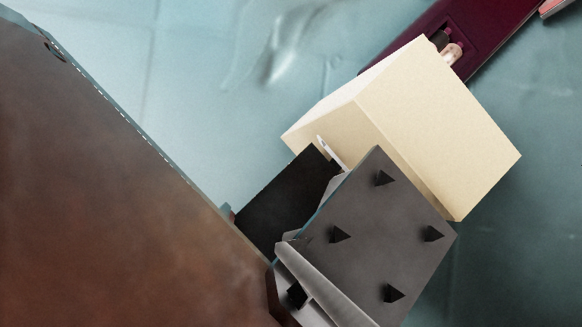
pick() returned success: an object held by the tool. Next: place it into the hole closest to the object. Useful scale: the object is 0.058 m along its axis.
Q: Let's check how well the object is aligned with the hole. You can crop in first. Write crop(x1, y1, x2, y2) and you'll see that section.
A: crop(250, 90, 410, 250)
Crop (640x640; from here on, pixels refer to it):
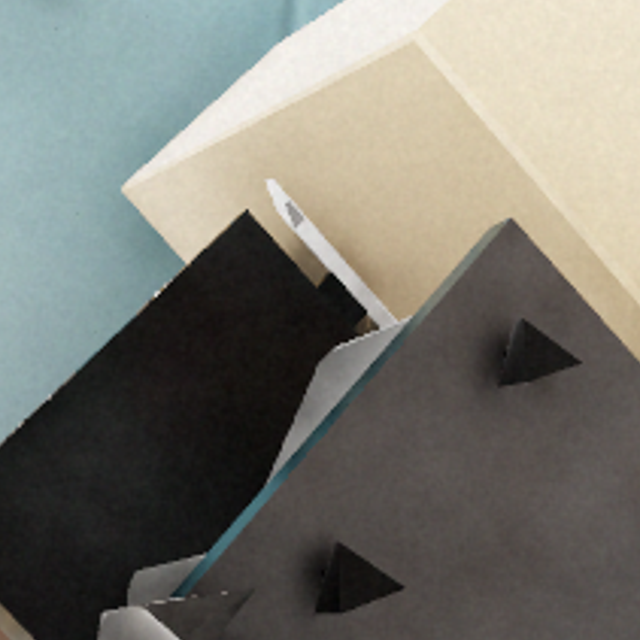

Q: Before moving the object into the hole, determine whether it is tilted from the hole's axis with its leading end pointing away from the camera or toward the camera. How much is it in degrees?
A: 4 degrees away

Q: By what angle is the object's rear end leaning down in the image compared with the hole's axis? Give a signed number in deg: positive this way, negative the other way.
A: 1
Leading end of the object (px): [347, 292]
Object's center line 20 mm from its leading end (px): [219, 420]
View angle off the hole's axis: 75 degrees
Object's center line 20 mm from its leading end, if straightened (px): [214, 419]
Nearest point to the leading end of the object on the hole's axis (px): [366, 316]
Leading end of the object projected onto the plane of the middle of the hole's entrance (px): [355, 284]
